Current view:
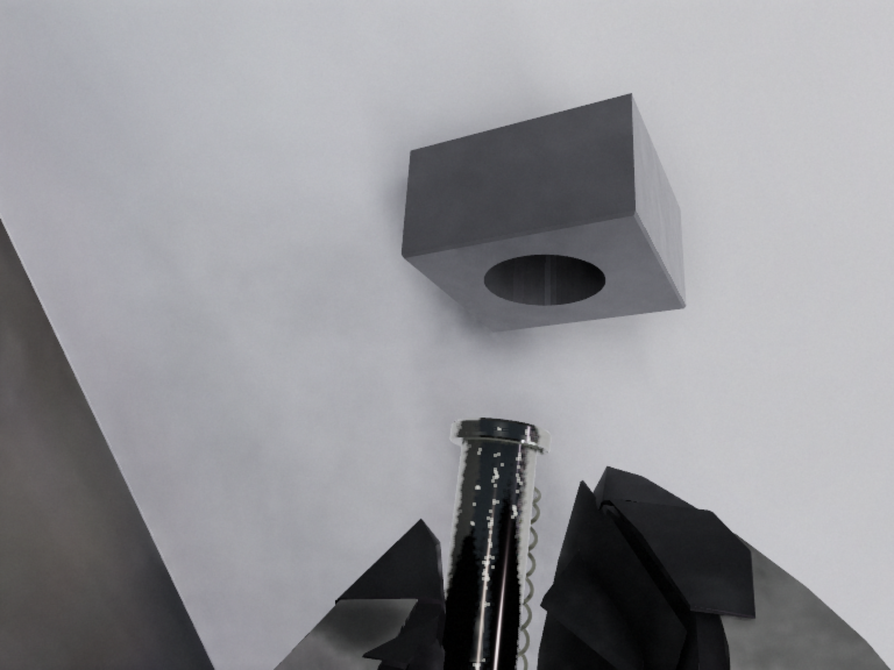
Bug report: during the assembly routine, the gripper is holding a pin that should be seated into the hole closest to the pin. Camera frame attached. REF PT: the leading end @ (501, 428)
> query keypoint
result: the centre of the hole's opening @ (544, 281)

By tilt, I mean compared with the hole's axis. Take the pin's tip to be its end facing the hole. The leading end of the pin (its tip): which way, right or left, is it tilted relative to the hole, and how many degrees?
Right, 4.3°
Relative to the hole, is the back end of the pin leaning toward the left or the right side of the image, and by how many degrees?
Toward the left side, 4.3 degrees
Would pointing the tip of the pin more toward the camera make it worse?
Yes
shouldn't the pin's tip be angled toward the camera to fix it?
no
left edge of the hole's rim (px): (483, 281)
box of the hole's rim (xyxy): [484, 254, 605, 305]
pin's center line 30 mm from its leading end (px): (479, 630)
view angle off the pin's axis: 79.7°
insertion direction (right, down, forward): [0.06, -0.94, 0.35]
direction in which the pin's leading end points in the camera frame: [0.13, -0.95, 0.29]
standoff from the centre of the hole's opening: 25.7 mm
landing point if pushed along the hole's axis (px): (506, 279)
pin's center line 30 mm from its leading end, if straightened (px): (494, 632)
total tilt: 5.3°
